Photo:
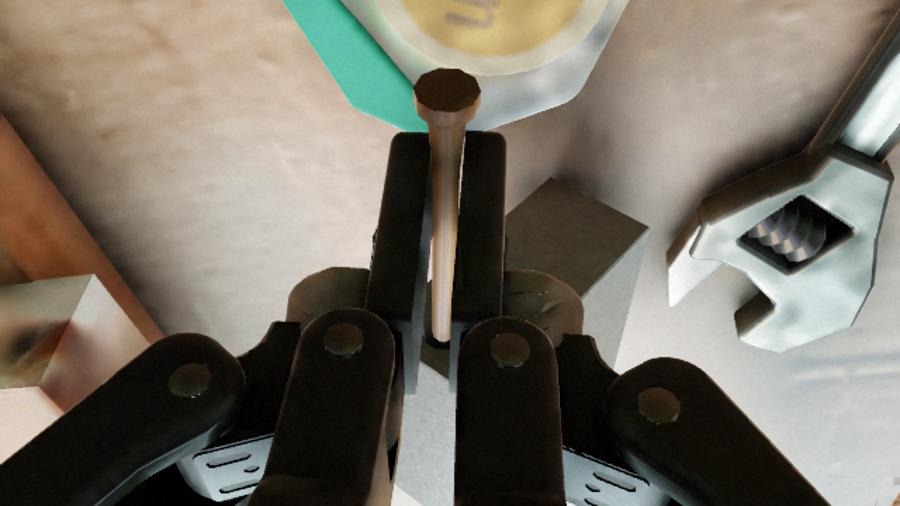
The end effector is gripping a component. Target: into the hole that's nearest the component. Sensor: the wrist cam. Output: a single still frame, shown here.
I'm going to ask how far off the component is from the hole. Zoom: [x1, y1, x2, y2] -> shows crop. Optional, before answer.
[330, 210, 540, 420]
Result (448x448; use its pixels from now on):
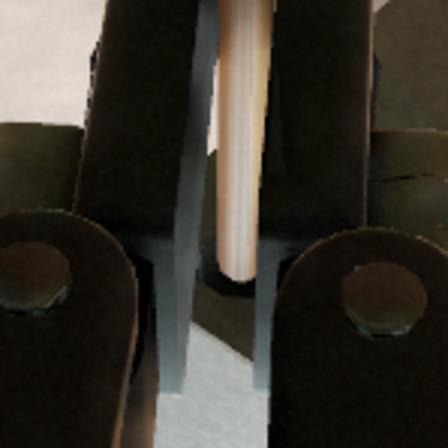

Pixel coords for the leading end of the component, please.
[241, 283]

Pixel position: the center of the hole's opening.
[241, 261]

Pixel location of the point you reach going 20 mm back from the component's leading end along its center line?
[242, 167]

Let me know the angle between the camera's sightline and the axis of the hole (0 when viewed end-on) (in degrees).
40

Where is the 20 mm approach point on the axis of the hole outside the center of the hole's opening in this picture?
[245, 124]

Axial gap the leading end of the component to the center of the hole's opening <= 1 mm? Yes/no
yes

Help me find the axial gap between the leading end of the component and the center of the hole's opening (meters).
0.0006

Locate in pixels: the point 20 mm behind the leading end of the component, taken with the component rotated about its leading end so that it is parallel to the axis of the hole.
[245, 146]

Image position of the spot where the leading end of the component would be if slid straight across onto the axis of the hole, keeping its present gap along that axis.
[241, 257]

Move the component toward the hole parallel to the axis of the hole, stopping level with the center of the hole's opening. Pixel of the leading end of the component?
[240, 287]

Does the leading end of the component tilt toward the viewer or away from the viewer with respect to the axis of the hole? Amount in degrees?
7 degrees away

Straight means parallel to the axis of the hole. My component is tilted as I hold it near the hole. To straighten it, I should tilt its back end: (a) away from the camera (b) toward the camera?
a

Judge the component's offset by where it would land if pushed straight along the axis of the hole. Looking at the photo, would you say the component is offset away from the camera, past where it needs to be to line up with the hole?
No

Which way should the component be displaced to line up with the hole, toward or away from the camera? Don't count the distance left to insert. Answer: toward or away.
away
